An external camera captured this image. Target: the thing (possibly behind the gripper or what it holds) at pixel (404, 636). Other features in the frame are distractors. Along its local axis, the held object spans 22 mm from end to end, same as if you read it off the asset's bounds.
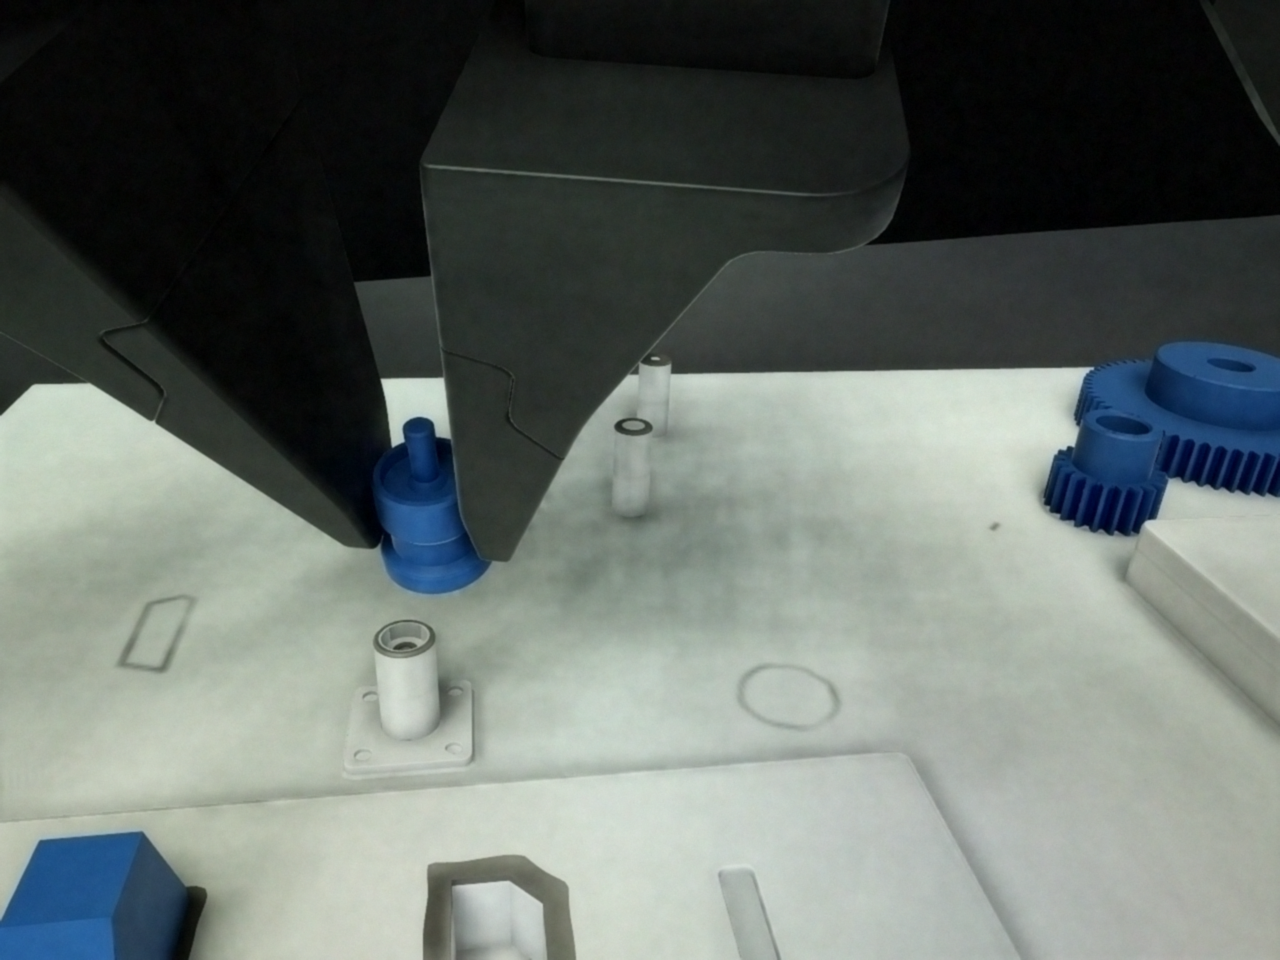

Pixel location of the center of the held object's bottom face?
[439, 554]
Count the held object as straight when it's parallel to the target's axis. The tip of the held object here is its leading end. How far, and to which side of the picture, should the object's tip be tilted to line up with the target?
5° to the left
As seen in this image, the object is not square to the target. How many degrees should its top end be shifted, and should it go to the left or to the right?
5 degrees, to the right
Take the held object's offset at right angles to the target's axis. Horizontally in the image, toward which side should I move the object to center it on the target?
The left.
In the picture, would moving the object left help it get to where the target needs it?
Yes
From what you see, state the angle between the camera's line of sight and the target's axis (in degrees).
54°
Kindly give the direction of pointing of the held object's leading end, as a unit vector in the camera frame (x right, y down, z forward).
[-0.02, 0.73, 0.68]
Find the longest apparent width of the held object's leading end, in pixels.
112 px
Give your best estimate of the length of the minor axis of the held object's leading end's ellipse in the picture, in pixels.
80 px
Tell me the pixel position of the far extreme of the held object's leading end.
[435, 516]
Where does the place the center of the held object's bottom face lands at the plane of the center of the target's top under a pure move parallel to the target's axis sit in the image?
[444, 637]
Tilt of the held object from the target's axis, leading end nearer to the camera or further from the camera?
Further
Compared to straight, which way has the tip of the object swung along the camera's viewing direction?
Away from the camera
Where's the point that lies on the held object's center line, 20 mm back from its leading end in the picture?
[420, 439]
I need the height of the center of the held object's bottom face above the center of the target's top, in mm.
13.3 mm
